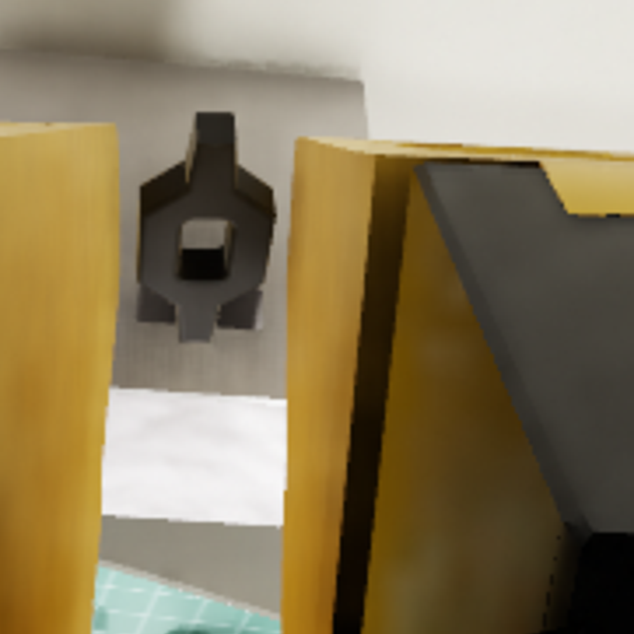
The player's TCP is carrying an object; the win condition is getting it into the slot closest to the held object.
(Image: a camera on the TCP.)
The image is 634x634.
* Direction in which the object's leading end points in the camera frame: [-0.09, 0.72, 0.69]
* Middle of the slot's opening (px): (199,304)
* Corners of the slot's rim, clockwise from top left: (138,279), (262,288), (263,331), (134,321)
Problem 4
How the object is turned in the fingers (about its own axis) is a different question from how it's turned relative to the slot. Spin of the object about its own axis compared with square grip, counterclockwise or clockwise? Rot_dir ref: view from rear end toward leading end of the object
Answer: Counterclockwise
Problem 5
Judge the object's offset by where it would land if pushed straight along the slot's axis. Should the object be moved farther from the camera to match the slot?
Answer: Yes
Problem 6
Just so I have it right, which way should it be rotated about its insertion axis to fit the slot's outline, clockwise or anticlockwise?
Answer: Clockwise
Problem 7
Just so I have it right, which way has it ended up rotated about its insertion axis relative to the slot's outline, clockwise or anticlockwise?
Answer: Anticlockwise
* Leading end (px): (193,326)
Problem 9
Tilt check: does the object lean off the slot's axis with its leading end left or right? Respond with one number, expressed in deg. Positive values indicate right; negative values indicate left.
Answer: 1
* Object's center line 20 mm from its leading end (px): (211,164)
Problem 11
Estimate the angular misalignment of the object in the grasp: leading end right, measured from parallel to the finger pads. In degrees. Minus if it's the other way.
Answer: -4
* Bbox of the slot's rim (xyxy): [134, 279, 263, 331]
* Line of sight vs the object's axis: 40 degrees
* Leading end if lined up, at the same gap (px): (204,269)
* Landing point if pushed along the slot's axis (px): (189,361)
